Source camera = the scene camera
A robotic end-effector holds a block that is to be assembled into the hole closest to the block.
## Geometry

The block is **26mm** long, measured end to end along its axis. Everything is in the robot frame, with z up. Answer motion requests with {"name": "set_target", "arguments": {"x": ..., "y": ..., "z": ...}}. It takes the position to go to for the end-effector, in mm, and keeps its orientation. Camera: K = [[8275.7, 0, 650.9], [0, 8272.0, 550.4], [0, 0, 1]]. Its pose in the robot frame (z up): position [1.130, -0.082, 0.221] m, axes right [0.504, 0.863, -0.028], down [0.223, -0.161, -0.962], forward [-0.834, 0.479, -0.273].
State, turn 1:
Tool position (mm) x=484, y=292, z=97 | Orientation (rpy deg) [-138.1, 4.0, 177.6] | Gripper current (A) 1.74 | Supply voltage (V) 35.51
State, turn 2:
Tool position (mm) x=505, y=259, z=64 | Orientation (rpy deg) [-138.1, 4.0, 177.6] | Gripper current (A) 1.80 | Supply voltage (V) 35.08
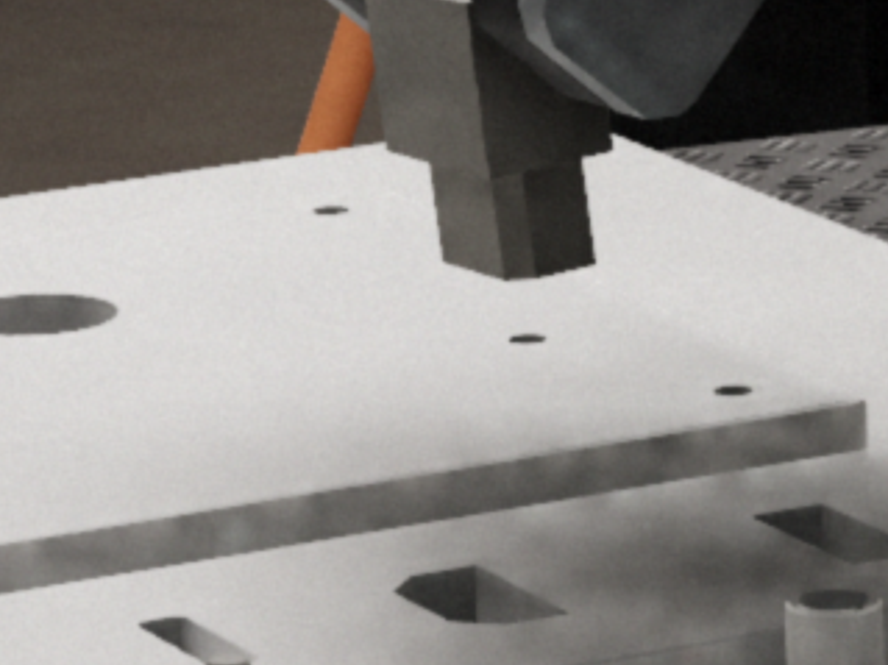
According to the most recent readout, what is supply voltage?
35.08 V
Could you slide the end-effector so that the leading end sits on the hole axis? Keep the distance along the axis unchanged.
{"name": "set_target", "arguments": {"x": 502, "y": 255, "z": 64}}
